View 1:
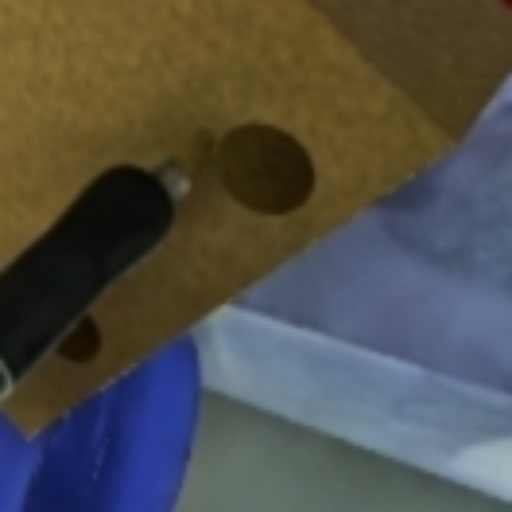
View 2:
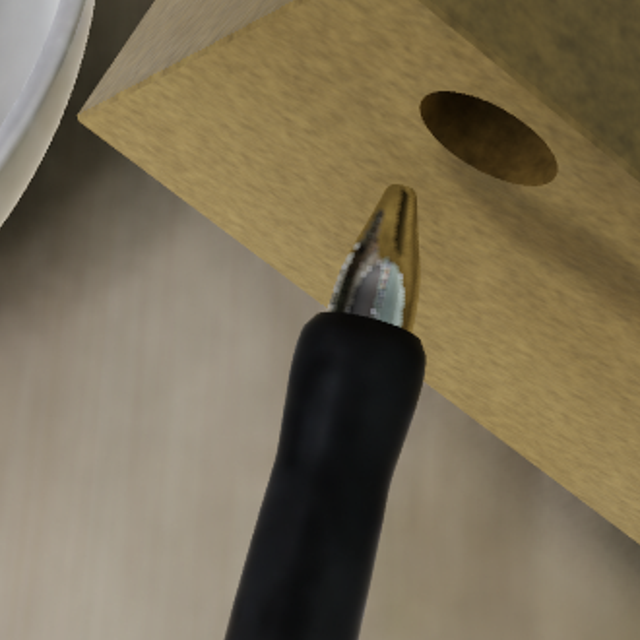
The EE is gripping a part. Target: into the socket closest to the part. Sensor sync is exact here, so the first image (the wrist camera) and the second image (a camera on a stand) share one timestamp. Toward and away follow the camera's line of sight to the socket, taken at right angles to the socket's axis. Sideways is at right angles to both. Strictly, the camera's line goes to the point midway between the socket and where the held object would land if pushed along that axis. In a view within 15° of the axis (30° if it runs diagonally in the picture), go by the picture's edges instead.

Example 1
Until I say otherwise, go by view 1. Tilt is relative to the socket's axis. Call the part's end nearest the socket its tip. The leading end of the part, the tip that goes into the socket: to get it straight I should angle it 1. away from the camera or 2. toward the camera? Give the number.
1
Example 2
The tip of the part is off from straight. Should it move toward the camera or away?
away
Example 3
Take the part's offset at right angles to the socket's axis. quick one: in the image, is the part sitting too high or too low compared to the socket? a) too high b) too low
a
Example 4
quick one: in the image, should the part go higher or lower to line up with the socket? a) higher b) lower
b
